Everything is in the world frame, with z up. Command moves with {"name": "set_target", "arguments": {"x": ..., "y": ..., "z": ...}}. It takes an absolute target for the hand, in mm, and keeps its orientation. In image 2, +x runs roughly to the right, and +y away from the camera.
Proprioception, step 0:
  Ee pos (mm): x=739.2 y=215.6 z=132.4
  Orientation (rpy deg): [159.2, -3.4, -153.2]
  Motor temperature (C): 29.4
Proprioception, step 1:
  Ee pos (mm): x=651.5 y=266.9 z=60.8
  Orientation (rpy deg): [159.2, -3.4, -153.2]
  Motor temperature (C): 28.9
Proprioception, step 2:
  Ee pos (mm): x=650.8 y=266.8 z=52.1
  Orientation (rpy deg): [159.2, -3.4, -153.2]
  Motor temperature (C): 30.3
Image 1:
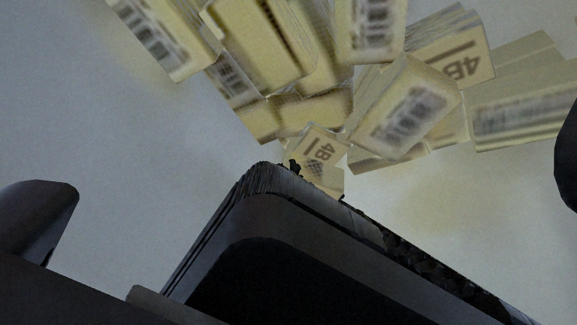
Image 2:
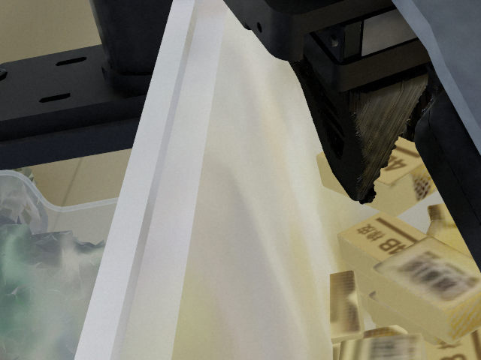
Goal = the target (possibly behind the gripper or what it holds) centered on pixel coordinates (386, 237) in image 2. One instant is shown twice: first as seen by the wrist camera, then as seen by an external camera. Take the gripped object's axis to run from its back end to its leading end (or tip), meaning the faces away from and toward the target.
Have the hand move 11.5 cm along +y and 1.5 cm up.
{"name": "set_target", "arguments": {"x": 650.8, "y": 381.8, "z": 67.1}}
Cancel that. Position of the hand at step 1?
x=651.5 y=266.9 z=60.8
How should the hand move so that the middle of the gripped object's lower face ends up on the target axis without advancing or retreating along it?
{"name": "set_target", "arguments": {"x": 648.6, "y": 263.8, "z": 52.1}}
